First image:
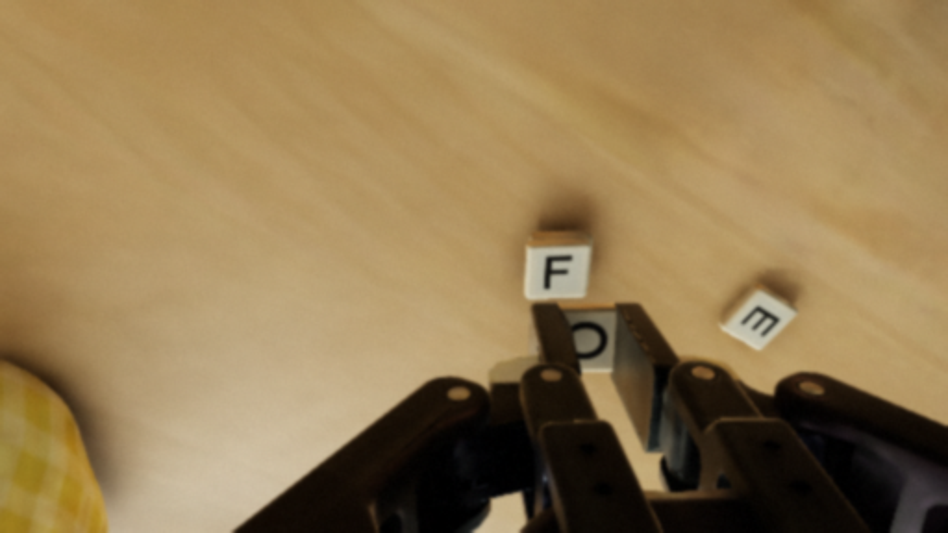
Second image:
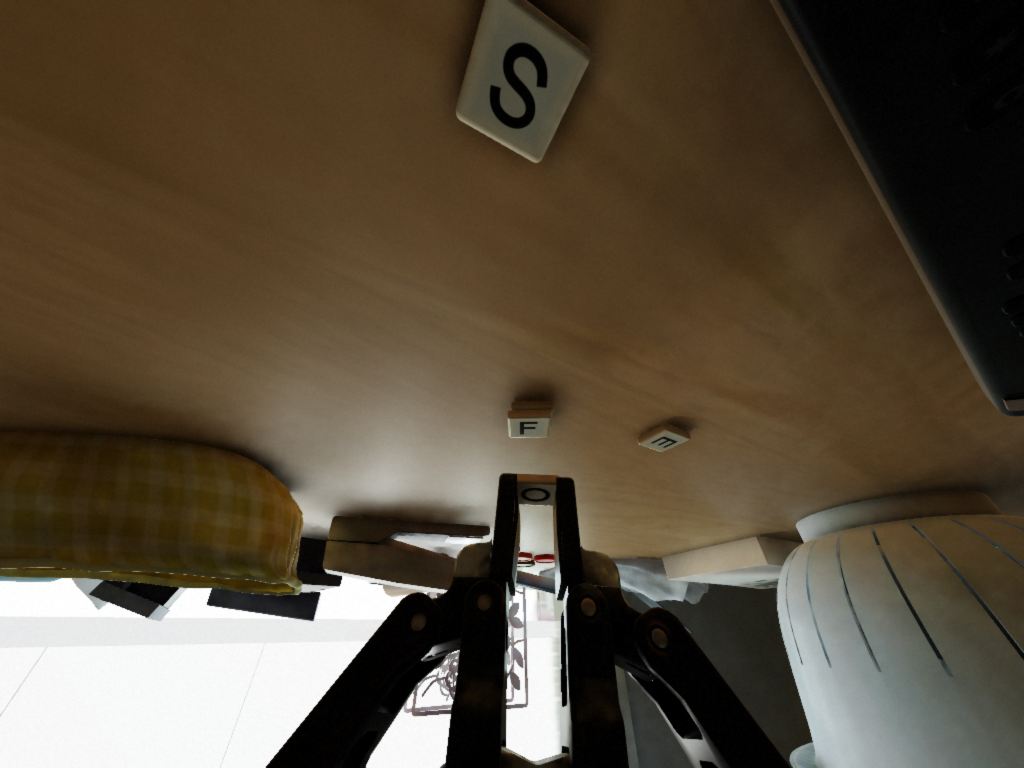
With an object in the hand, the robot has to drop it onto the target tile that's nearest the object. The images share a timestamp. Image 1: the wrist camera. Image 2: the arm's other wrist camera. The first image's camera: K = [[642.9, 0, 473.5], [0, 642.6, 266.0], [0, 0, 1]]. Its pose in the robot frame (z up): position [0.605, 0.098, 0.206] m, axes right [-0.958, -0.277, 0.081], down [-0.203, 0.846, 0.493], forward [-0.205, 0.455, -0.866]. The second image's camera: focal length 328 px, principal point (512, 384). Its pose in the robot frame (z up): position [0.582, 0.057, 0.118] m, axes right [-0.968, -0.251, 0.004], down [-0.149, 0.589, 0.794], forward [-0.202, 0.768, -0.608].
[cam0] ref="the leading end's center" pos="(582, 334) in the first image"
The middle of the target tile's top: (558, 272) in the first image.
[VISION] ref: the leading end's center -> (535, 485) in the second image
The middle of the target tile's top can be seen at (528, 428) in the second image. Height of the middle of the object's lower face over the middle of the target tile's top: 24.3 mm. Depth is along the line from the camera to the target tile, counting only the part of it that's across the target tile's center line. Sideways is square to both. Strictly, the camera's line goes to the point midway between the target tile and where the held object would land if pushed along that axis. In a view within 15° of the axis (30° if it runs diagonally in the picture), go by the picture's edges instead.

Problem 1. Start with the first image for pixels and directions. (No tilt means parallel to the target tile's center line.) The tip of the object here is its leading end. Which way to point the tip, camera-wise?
Toward the camera.
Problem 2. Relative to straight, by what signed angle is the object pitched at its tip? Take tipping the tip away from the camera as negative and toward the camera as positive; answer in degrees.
-10.8°
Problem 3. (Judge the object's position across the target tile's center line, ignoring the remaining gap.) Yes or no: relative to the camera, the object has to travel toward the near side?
Yes
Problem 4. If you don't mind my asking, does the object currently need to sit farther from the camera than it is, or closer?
closer
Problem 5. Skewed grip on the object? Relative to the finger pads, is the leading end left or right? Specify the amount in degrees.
Can't tell exactly from this view: probably between 4.0° left and 24.0° right. I'd look again from closer, or from another side.
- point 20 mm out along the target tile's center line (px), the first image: (572, 309)
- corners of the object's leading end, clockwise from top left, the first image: (548, 301), (620, 301), (614, 365), (545, 366)
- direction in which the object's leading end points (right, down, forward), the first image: [-0.02, -0.33, 0.94]
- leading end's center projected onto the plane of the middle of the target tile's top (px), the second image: (533, 433)
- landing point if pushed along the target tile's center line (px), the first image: (563, 286)
